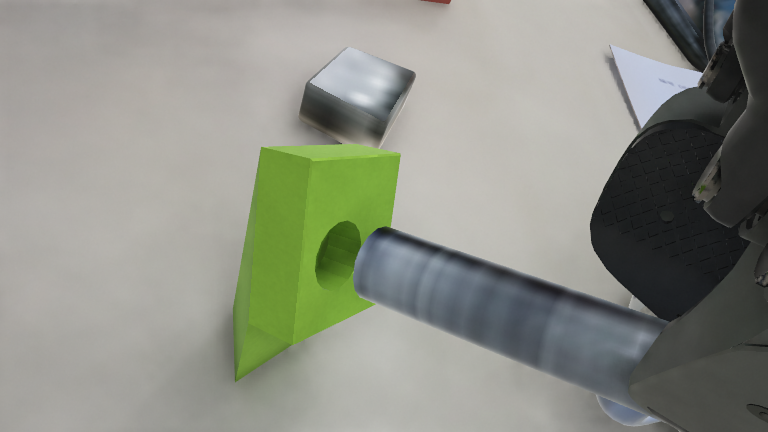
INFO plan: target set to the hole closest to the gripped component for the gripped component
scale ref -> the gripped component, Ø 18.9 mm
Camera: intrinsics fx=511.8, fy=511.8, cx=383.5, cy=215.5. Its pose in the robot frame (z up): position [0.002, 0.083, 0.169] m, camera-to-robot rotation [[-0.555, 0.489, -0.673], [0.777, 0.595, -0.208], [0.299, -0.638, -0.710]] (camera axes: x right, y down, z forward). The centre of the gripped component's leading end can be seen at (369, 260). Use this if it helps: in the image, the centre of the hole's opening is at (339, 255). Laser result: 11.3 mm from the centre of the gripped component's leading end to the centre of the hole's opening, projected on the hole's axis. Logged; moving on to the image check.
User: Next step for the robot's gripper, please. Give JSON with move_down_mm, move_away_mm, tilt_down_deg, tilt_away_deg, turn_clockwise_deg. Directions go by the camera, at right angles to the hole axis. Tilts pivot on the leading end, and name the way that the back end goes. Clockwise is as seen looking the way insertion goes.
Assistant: {"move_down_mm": 1.6, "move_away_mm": 3.0, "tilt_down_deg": -1, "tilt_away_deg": 0, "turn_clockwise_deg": 0}
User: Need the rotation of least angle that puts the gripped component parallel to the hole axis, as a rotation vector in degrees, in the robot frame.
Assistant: [1, 0, 1]
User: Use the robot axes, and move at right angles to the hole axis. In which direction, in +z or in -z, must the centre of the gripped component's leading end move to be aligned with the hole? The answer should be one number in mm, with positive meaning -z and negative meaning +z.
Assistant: 2.9
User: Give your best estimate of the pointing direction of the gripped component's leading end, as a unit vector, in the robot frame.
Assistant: [-0.01, -0.90, -0.44]
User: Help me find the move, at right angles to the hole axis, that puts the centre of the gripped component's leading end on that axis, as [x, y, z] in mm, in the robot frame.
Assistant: [-1.0, 1.5, -2.9]
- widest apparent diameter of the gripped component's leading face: 69 px
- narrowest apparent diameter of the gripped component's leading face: 35 px
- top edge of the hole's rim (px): (351, 221)
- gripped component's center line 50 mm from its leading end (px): (566, 333)
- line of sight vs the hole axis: 56°
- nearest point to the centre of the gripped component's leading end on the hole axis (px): (373, 268)
